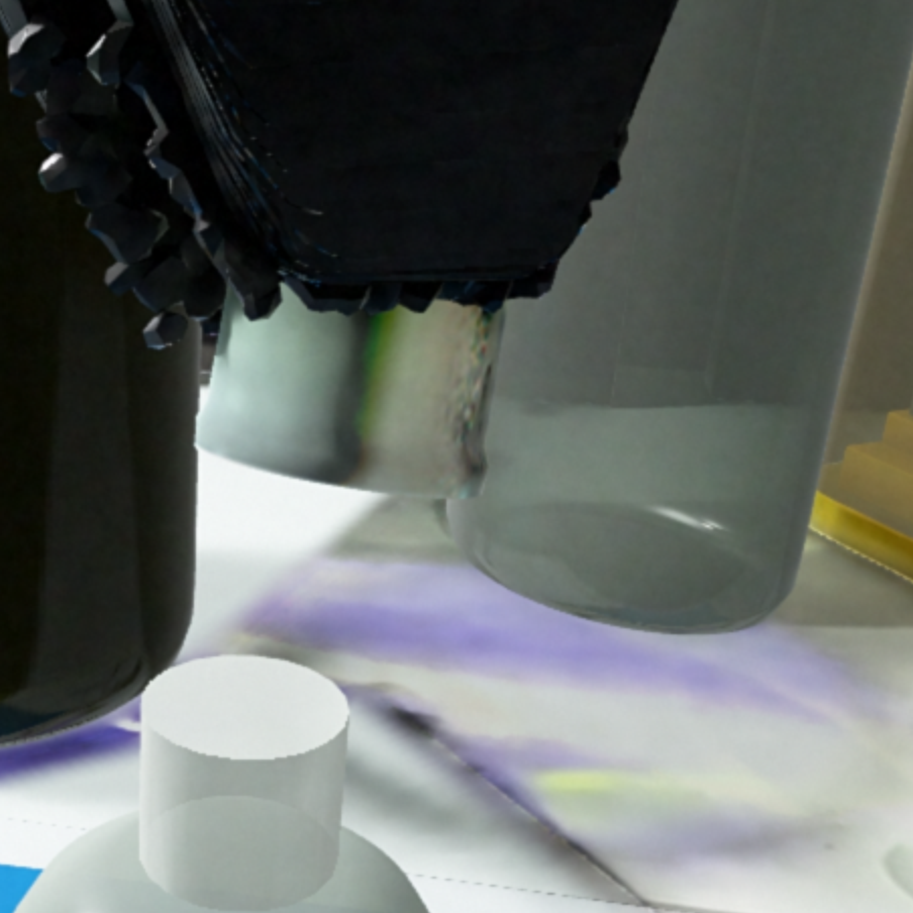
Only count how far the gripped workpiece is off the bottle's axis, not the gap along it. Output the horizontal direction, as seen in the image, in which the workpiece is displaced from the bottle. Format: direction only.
right
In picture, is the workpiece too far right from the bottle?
Yes
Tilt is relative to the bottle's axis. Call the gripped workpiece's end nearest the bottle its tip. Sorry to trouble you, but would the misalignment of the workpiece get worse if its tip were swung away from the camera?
No
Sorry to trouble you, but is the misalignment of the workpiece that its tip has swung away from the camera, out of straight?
No
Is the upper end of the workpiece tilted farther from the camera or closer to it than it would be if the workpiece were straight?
farther
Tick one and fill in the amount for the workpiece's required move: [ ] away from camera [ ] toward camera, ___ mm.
Toward camera, 3.5 mm
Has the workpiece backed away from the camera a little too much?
Yes
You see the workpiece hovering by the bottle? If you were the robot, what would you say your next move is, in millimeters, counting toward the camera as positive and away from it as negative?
+3.5 mm
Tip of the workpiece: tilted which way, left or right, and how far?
6° to the left
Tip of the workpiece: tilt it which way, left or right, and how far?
6° to the right
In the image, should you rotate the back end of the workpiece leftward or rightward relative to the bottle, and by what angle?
Leftward, 6°
